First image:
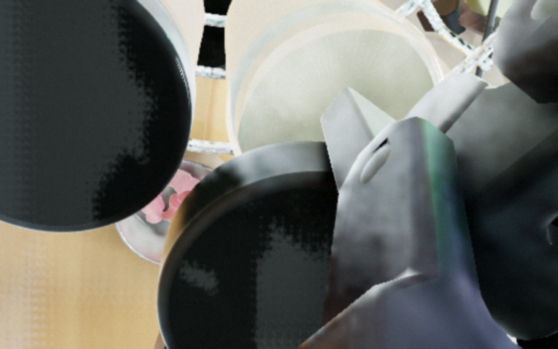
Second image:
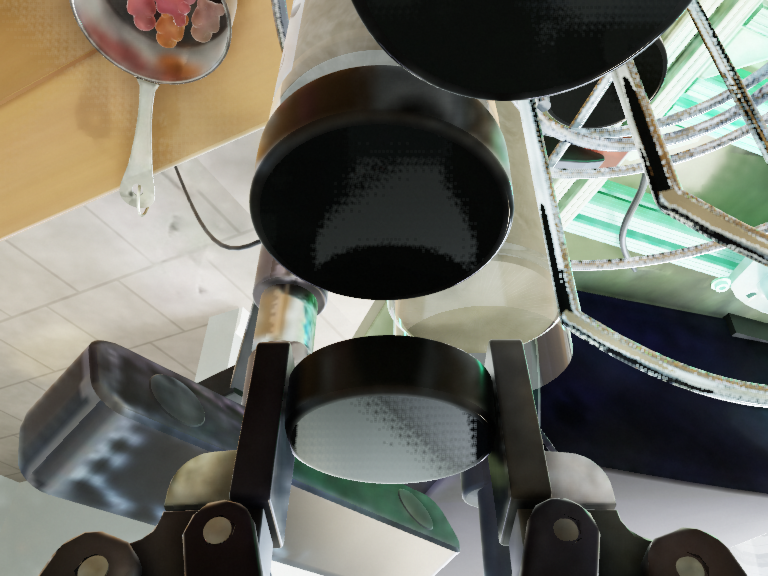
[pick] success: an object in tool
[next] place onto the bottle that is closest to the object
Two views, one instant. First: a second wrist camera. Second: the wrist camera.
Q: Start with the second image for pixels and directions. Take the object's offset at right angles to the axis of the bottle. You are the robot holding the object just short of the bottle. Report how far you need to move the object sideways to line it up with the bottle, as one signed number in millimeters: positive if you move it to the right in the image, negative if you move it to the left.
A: +20.6 mm
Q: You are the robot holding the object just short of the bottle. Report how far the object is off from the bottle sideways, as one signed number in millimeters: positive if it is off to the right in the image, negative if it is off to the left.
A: -20.6 mm
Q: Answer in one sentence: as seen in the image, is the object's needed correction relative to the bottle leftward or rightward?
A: Its needed correction is rightward.
